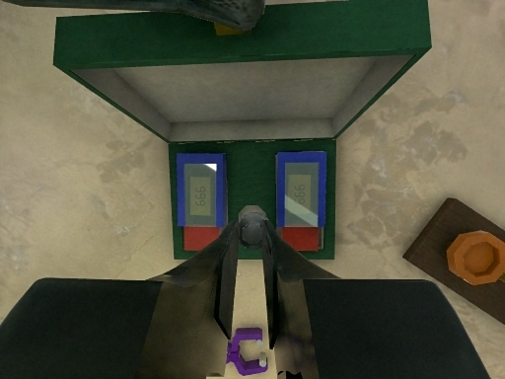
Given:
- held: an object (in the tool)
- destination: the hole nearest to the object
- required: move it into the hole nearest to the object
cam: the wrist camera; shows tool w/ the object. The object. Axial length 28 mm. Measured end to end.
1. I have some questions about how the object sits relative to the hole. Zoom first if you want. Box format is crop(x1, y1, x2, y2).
crop(210, 160, 310, 260)
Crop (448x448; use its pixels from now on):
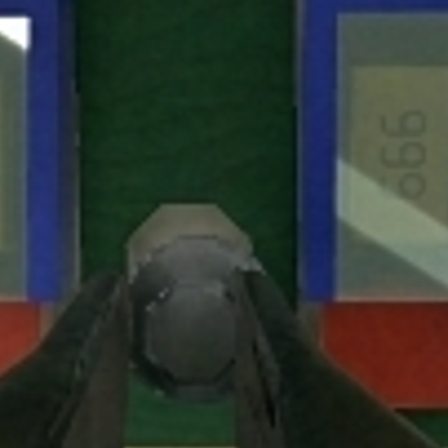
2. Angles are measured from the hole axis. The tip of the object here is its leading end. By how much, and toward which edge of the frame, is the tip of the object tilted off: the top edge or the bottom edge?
9° toward the bottom edge
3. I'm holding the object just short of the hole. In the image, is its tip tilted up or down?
Down
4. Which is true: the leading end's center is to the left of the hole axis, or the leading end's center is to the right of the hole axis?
Right
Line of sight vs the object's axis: 7 degrees
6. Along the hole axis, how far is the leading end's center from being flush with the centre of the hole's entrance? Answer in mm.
Hard to tell when looking along the axis: roughly 59 to 83 mm. A side view would help.
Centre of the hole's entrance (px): [188, 266]
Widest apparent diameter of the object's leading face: 156 px
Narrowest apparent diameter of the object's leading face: 153 px
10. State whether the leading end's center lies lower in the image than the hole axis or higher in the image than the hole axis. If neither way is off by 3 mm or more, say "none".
Higher
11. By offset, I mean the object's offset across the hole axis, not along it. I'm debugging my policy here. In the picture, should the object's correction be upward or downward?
Downward
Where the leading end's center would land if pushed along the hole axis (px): [210, 238]
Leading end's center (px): [199, 312]
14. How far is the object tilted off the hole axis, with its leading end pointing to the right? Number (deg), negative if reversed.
-1
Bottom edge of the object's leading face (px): [199, 390]
